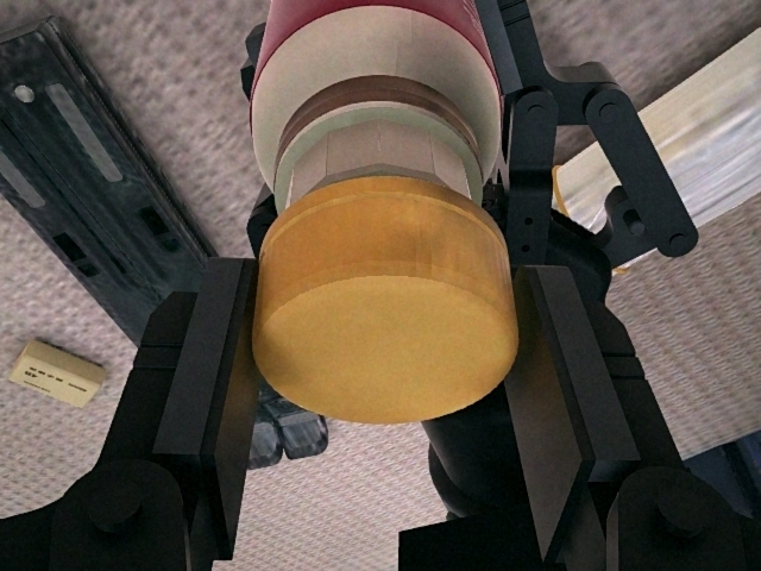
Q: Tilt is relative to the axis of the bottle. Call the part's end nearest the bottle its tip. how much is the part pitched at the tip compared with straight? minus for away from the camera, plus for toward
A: +7°
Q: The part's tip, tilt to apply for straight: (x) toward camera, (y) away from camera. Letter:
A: y
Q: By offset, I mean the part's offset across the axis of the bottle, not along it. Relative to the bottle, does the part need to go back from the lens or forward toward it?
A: Back from the lens, 1.6 mm.
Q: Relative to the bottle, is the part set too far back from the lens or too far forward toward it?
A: Too far forward toward the lens, 1.6 mm.
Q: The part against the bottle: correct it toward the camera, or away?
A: away
